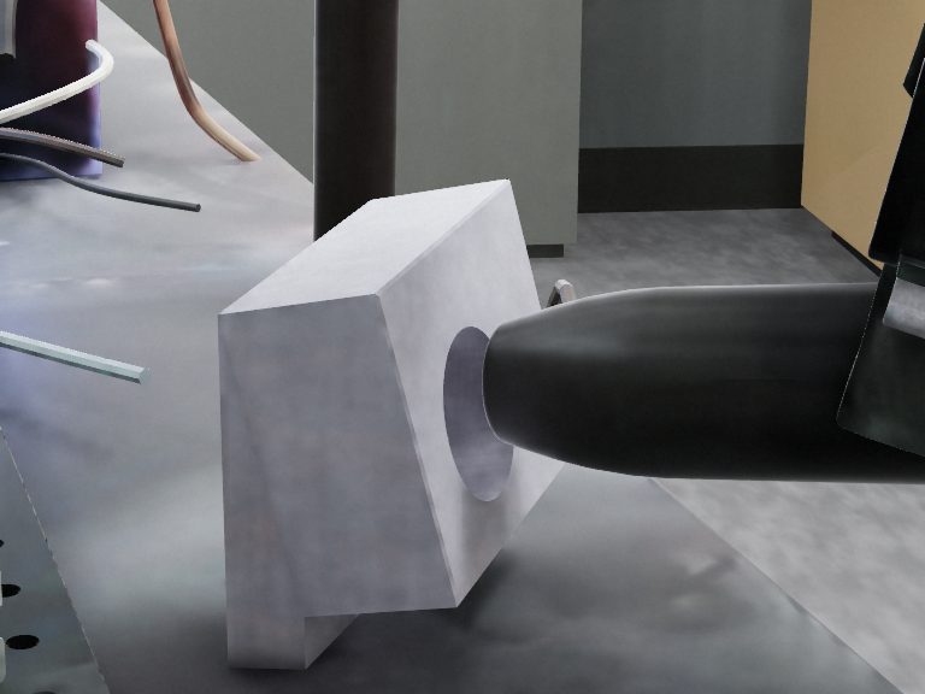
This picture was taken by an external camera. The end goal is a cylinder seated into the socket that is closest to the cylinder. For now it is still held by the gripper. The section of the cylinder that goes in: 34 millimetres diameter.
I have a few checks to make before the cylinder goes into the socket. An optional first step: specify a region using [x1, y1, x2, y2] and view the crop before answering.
[320, 100, 870, 650]
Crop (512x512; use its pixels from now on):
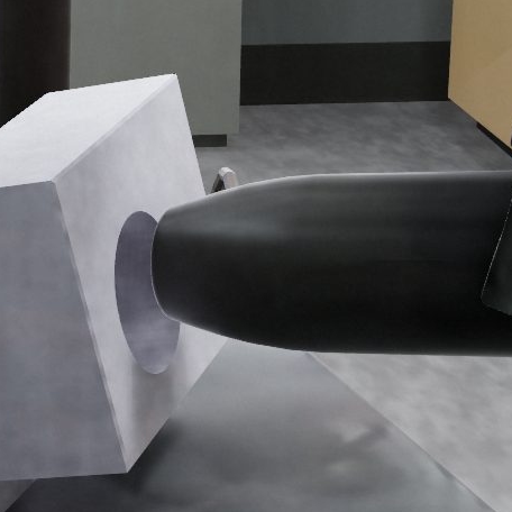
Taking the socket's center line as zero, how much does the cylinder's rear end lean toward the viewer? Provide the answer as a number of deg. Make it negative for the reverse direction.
-1.4
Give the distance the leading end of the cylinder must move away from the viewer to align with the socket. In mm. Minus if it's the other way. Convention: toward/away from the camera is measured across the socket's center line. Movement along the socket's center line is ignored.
-3.1
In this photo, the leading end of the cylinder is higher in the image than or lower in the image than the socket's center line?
higher
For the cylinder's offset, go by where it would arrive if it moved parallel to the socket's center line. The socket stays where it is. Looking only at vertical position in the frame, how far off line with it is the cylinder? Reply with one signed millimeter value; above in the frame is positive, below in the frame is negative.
+6.1 mm
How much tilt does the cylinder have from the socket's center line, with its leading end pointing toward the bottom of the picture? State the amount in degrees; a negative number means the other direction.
-6.1
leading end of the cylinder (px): (167, 263)
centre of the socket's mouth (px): (148, 292)
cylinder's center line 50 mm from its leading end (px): (380, 264)
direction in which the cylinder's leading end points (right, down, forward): [-0.92, 0.00, 0.38]
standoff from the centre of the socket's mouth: 4.1 mm
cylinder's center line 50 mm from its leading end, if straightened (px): (377, 240)
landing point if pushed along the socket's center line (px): (151, 265)
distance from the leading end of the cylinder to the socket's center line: 6.9 mm
